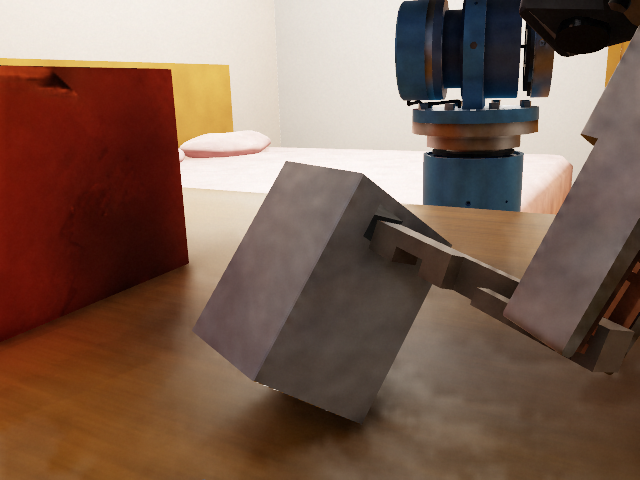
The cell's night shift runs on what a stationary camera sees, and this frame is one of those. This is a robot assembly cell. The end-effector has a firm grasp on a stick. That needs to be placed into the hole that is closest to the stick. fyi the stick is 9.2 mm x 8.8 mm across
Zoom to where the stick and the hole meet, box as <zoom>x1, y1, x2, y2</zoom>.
<zoom>320, 150, 510, 340</zoom>
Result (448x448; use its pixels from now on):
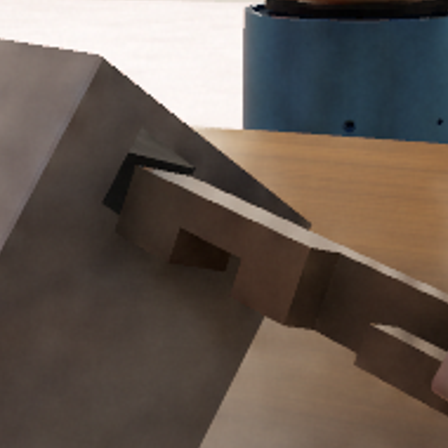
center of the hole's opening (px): (149, 185)
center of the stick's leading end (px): (153, 204)
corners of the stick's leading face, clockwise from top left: (135, 165), (191, 176), (169, 242), (114, 232)
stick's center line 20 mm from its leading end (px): (259, 258)
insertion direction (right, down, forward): [-0.56, -0.19, 0.80]
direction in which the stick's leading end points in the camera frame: [-0.51, -0.31, 0.80]
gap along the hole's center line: 2.0 mm
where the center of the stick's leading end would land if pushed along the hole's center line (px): (142, 201)
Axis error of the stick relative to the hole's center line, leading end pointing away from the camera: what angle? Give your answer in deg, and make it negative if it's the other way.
+1
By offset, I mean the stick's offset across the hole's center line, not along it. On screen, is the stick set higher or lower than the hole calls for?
lower
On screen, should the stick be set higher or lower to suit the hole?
higher
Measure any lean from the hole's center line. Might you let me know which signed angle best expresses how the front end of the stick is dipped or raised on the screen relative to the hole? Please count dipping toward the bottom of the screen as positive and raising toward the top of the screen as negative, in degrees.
-7°
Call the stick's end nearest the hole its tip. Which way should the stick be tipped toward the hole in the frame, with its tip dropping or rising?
dropping
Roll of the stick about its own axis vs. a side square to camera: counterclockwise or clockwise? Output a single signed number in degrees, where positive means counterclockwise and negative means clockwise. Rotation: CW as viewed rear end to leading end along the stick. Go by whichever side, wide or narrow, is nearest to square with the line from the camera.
+12
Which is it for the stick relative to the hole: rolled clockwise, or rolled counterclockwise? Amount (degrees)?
counterclockwise, 19 degrees
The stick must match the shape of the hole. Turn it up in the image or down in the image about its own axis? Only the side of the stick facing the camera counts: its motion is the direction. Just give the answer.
up
